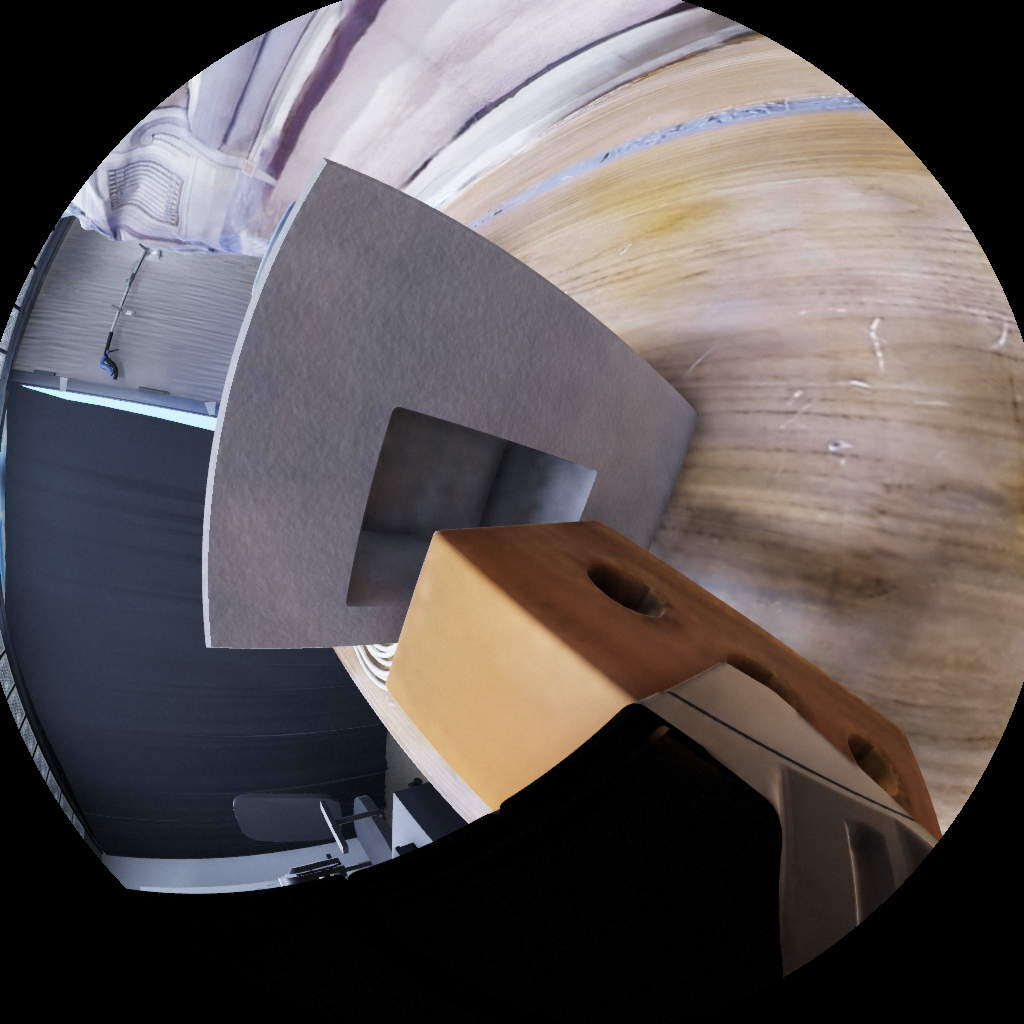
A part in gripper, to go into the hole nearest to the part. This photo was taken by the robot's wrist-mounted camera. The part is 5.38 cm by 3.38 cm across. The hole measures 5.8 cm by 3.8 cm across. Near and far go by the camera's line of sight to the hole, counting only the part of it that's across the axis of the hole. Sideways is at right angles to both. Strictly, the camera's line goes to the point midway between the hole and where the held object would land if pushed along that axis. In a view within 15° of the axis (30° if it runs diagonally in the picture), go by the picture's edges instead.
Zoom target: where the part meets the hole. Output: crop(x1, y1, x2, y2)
crop(150, 310, 680, 840)
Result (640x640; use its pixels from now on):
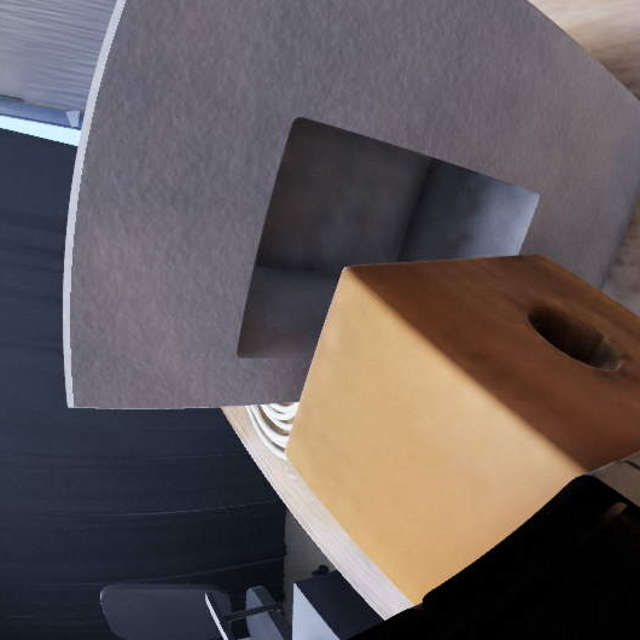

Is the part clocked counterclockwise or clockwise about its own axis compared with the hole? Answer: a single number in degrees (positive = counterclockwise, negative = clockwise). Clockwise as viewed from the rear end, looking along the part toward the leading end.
2.7

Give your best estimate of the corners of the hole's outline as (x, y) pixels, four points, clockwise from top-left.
[294, 115], [541, 194], [480, 347], [235, 358]

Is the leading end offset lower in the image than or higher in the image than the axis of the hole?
Lower

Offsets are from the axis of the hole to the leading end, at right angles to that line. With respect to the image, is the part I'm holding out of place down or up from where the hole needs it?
down

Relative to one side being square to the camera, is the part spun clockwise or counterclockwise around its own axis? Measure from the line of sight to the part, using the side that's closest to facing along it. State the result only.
Counterclockwise

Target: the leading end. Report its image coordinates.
[430, 340]

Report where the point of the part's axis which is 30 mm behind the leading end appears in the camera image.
[567, 452]

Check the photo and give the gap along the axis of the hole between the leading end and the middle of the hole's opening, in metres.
0.0092 m

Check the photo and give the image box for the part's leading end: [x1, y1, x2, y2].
[279, 251, 541, 451]

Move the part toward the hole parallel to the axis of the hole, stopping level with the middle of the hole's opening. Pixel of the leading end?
[400, 315]

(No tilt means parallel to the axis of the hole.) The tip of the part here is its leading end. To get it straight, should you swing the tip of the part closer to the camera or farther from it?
farther

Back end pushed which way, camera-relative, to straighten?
Toward the camera.

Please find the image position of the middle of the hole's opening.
[412, 263]

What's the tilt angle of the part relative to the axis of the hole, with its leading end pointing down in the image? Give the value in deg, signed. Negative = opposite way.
-1.7

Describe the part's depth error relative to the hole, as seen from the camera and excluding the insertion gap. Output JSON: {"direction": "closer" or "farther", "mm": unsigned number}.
{"direction": "farther", "mm": 5.8}

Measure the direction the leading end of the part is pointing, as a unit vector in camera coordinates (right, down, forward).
[-0.69, -0.49, 0.54]
